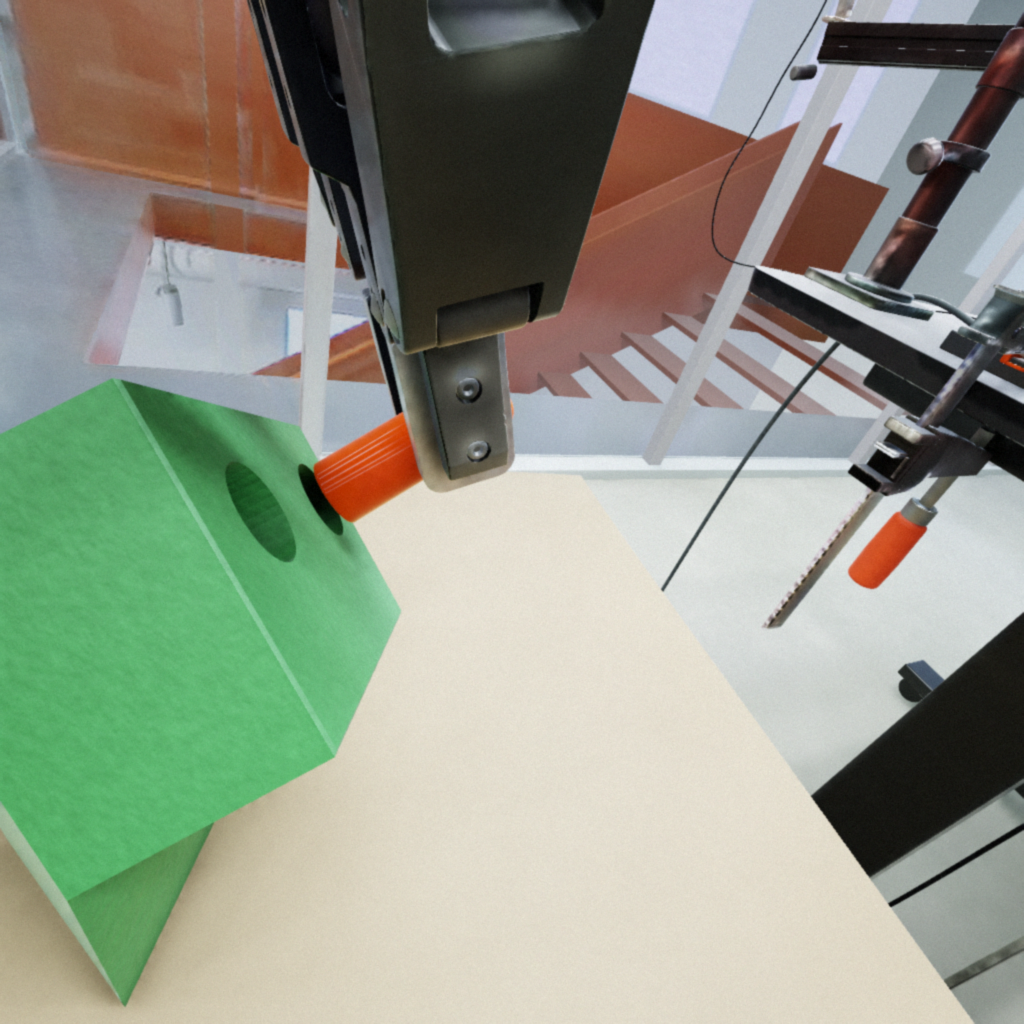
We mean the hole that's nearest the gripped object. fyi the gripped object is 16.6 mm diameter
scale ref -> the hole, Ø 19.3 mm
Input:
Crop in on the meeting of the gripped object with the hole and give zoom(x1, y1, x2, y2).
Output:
zoom(250, 390, 440, 580)
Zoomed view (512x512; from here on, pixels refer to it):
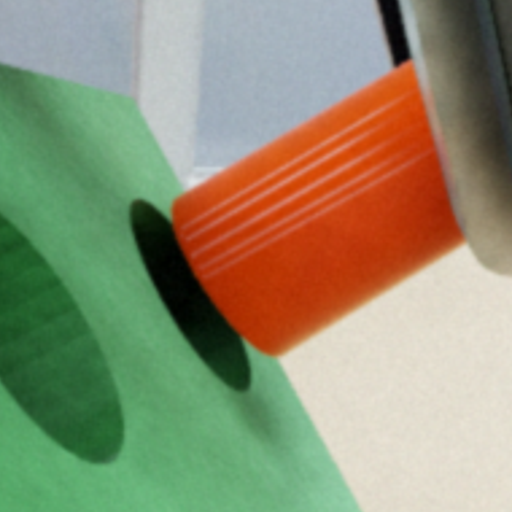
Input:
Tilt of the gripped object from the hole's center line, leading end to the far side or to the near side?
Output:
far side
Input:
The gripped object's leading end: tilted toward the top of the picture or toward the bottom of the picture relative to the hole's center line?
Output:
down
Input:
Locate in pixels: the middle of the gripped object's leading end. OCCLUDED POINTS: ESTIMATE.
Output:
[226, 280]
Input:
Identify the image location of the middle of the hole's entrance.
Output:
[193, 296]
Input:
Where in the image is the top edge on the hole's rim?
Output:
[136, 198]
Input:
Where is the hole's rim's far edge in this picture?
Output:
[215, 284]
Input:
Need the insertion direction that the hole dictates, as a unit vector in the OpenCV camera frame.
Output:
[-0.88, 0.46, -0.04]
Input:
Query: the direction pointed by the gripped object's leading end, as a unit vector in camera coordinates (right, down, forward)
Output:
[-0.86, 0.51, 0.00]
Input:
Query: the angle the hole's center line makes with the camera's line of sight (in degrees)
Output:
76.1
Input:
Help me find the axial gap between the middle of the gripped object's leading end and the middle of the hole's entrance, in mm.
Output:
3
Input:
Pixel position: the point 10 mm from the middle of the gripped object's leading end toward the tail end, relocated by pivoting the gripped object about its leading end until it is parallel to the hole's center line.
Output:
[326, 228]
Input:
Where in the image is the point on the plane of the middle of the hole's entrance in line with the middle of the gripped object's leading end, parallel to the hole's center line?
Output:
[193, 296]
